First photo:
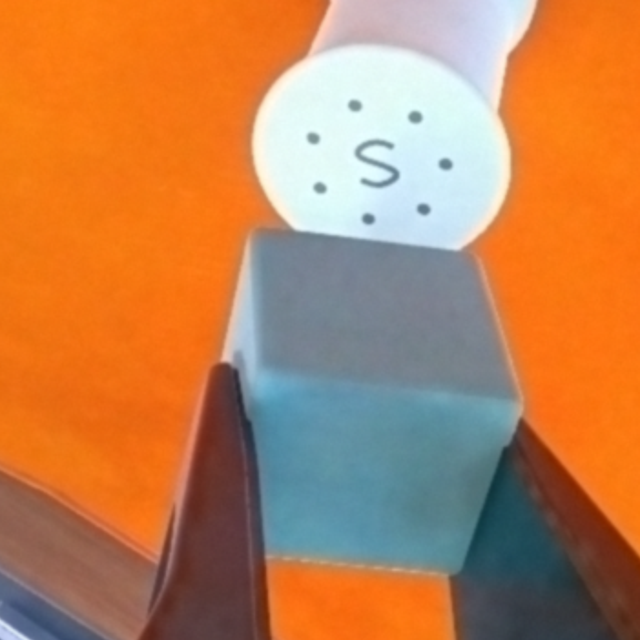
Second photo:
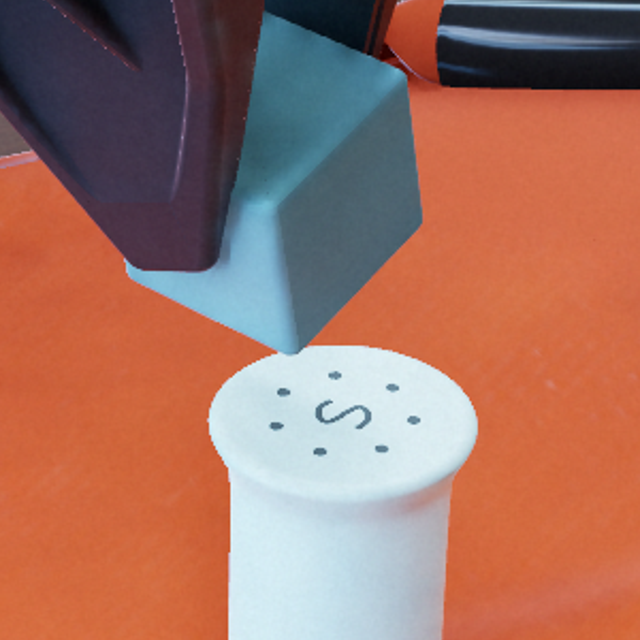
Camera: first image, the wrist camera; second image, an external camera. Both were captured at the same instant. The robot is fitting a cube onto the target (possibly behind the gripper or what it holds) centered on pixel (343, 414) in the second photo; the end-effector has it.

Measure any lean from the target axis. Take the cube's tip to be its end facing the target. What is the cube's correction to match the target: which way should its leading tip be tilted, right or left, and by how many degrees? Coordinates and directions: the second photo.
Left, 7 degrees
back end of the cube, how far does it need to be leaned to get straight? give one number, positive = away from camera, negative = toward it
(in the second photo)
+14°
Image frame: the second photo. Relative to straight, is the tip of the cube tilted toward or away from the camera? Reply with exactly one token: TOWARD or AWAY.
AWAY
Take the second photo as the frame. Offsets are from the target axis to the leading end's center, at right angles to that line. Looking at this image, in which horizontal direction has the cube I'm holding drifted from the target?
To the left.
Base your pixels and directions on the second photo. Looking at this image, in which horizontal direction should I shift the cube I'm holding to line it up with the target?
To the right.
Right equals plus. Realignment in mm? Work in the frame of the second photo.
7.7 mm
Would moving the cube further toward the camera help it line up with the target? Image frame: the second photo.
Yes
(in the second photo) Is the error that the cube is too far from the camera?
Yes
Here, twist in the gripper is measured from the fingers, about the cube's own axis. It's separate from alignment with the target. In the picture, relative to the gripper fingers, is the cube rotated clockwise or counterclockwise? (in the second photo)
It's rotated clockwise.
